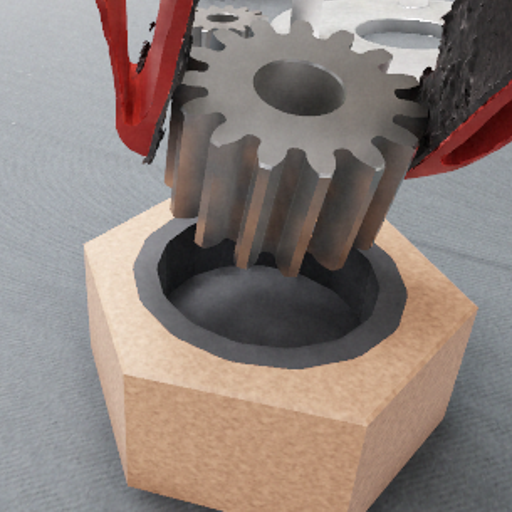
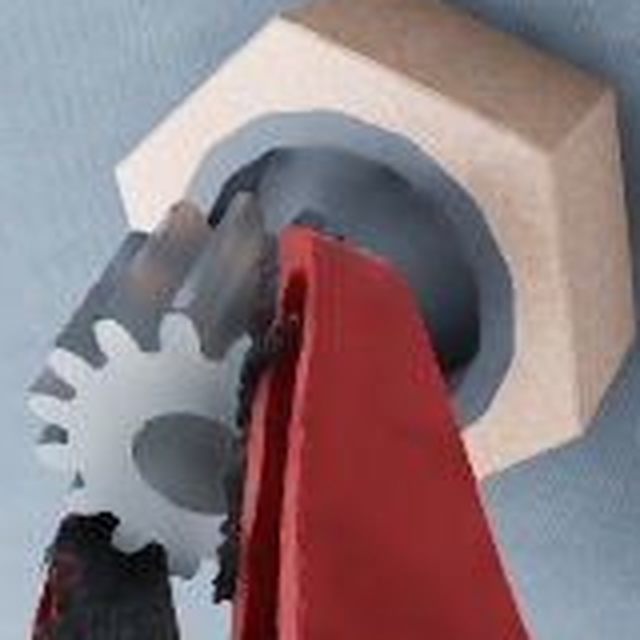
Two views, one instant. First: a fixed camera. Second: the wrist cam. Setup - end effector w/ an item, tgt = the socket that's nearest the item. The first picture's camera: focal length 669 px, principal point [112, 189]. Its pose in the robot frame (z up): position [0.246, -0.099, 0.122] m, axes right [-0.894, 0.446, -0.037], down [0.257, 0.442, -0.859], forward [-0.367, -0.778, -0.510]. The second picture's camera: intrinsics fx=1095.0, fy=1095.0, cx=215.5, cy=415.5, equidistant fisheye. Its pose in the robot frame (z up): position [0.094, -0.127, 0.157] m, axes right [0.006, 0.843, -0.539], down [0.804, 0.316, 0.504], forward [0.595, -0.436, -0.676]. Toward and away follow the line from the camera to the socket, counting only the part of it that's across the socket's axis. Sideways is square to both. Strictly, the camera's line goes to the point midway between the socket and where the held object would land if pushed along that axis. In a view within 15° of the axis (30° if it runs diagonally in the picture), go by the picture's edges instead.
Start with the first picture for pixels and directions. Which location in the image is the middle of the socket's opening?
[265, 271]
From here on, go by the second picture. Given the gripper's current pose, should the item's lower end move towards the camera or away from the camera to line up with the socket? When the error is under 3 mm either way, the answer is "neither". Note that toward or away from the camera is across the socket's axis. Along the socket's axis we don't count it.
neither
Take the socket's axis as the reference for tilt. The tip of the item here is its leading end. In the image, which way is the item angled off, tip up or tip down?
Tip up
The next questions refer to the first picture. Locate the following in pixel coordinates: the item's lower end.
[271, 190]
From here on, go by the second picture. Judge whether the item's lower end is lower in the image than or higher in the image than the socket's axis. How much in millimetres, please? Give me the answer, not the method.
higher, 2.8 mm
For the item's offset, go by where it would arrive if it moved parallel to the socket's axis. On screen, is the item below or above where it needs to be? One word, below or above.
above
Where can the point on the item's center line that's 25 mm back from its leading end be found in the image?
[198, 462]
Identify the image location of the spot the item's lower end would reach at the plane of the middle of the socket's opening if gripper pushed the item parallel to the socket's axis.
[321, 278]
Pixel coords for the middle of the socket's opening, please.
[334, 292]
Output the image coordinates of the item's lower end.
[257, 335]
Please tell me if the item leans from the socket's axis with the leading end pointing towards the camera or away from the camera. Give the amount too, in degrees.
away, 6°
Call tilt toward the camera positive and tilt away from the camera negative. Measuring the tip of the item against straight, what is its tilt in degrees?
-6°
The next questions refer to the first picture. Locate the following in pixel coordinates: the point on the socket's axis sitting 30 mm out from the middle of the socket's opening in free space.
[277, 141]
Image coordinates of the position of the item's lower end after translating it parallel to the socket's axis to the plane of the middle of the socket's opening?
[264, 263]
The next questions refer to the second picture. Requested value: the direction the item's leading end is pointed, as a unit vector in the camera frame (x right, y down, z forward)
[0.29, -0.63, 0.72]
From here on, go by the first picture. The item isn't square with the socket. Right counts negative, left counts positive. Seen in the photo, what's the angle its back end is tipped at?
-6°
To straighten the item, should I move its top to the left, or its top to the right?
Top to the left
